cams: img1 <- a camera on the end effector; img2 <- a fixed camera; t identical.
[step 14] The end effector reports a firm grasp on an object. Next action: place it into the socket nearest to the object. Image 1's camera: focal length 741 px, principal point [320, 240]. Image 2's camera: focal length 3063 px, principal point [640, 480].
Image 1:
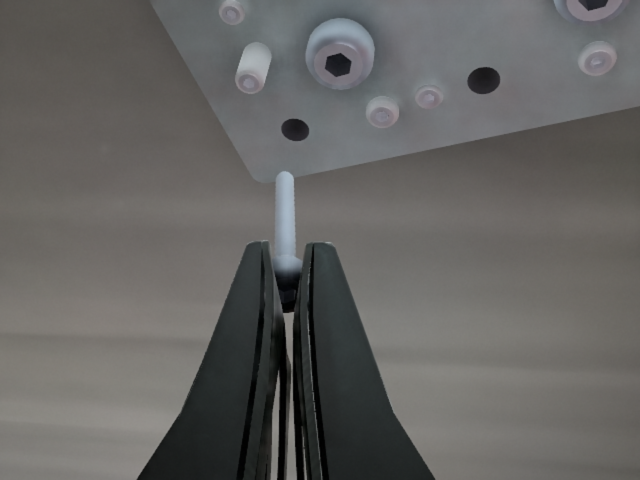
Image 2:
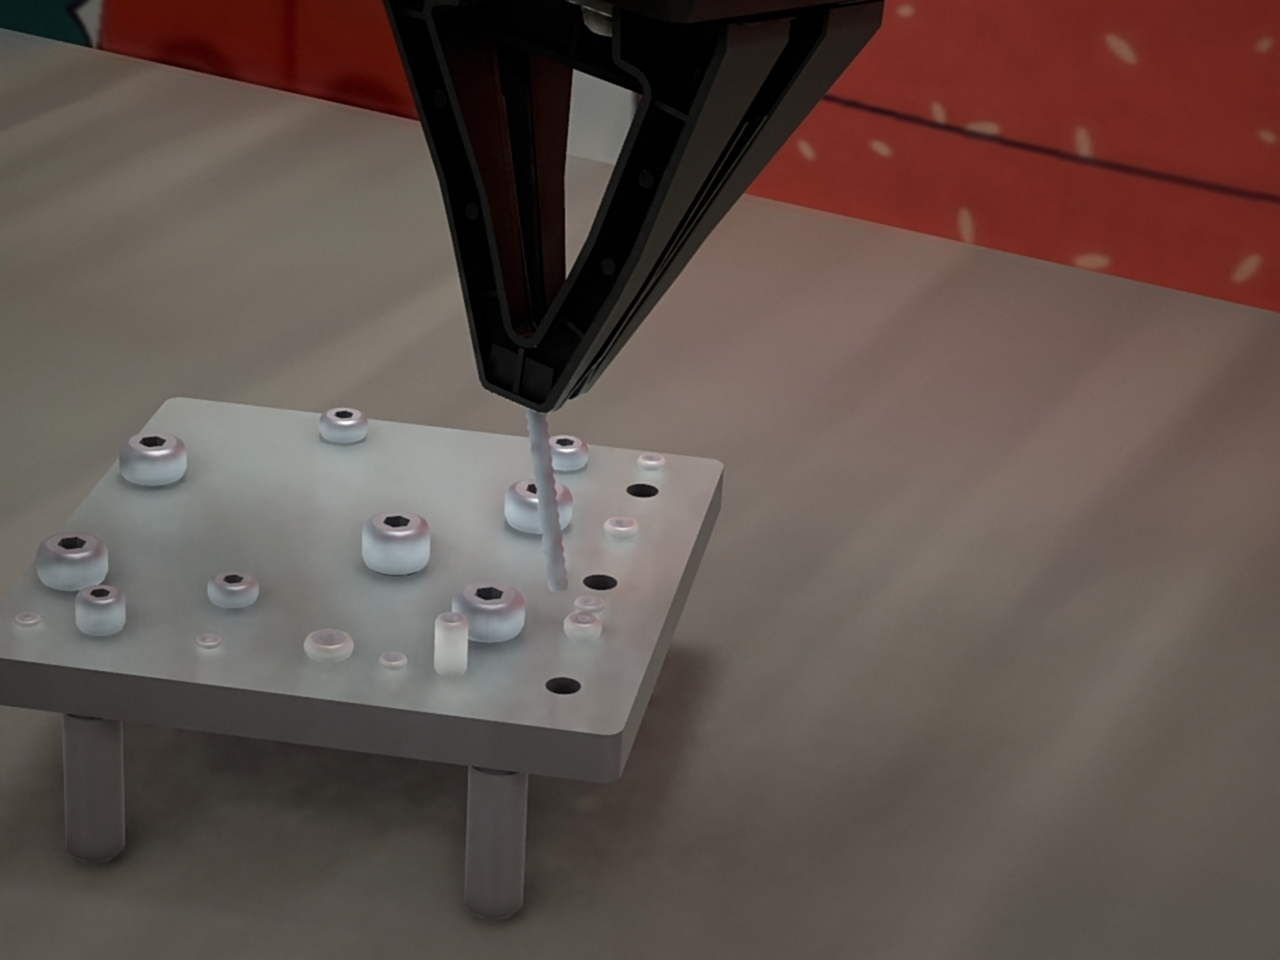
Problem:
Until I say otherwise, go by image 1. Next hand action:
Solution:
Tilt the object's rear end 5.4 degrees left and 18.3 degrees to the far side, pivoting on its leading end. Shift the object 2.0 mm to the far side. Then guide it straight in.
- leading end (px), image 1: [284, 178]
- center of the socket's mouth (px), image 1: [295, 130]
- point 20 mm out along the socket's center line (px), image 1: [280, 195]
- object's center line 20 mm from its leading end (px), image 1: [285, 229]
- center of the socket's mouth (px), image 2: [563, 685]
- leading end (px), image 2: [558, 589]
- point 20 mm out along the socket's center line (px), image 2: [568, 578]
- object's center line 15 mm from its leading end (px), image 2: [547, 500]
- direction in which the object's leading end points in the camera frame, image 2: [0.12, 0.98, 0.14]
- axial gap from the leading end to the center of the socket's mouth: 17.2 mm
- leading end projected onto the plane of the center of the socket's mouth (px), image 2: [554, 681]
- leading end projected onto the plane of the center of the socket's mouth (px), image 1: [296, 122]
